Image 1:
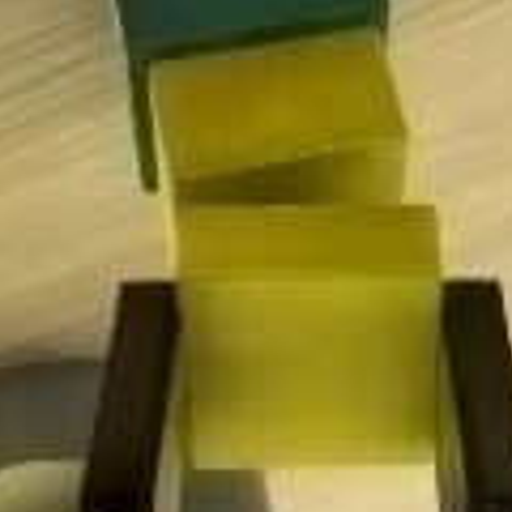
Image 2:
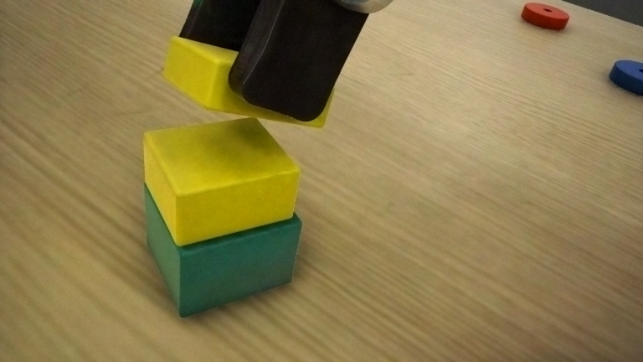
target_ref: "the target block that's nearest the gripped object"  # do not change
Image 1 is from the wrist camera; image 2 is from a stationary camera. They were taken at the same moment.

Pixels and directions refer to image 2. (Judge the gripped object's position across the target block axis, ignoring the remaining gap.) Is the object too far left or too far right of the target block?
right
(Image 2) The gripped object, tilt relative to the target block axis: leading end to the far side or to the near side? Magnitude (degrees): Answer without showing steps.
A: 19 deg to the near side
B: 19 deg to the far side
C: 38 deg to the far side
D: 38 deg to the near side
A
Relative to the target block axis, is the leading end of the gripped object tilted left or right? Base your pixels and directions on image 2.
Left
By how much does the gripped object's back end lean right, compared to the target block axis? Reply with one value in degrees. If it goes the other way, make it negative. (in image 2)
10
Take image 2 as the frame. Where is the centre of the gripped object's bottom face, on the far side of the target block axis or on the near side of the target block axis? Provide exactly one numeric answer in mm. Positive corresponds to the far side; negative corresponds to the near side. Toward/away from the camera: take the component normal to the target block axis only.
2.4
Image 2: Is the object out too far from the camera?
Yes
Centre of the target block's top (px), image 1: (291, 230)
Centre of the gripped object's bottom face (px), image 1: (311, 303)
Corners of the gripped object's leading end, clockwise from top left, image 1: (180, 201), (438, 199), (429, 394), (194, 398)
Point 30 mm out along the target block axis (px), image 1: (347, 465)
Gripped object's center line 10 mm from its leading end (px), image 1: (310, 370)
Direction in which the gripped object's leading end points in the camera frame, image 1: [-0.04, -0.60, 0.80]
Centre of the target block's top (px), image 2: (221, 149)
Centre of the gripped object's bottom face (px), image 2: (242, 104)
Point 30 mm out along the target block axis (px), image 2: (228, 37)
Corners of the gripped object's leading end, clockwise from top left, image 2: (160, 78), (270, 99), (324, 130), (204, 110)
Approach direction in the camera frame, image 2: [-0.16, 0.80, 0.58]
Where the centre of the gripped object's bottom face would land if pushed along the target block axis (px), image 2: (239, 145)
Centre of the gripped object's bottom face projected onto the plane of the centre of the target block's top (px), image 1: (289, 210)
